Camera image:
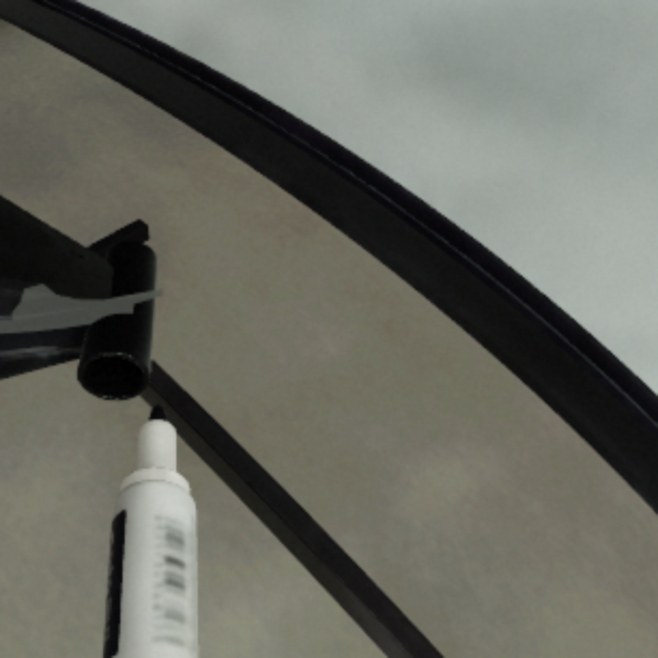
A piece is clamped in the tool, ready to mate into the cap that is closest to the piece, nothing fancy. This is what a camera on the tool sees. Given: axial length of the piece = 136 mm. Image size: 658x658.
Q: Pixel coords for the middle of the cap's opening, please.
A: (113, 378)
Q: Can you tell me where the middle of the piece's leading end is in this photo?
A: (158, 406)
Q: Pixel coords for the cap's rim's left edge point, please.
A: (83, 375)
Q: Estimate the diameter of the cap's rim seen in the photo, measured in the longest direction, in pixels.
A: 60
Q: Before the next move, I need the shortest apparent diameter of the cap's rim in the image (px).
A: 39
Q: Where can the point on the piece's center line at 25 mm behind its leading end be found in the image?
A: (154, 499)
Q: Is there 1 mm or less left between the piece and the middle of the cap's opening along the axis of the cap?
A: Yes
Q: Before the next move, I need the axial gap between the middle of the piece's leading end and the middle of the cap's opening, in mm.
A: 0.1
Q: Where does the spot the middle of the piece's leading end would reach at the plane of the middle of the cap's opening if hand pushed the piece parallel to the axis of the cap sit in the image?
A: (158, 405)
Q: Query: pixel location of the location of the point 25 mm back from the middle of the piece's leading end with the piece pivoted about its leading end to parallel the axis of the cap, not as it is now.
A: (150, 510)
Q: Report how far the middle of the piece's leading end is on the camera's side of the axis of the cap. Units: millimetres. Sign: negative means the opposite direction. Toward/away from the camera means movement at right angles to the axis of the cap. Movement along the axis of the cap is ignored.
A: -7.2
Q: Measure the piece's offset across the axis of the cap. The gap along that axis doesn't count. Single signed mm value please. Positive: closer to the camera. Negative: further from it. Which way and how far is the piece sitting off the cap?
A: -7.2
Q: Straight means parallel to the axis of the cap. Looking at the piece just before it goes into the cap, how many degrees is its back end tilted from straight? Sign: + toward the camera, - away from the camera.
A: +8°
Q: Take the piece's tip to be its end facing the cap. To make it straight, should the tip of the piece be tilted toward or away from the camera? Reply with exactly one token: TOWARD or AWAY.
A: TOWARD
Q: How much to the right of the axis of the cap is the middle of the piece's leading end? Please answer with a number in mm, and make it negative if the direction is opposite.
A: 9.5
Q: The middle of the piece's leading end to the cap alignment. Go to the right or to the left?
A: Left
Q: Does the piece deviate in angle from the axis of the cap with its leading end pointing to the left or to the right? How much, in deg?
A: 1° left
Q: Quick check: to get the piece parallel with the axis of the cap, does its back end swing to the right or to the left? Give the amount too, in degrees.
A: 1° left
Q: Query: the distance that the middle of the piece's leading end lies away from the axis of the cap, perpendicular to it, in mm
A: 11.9
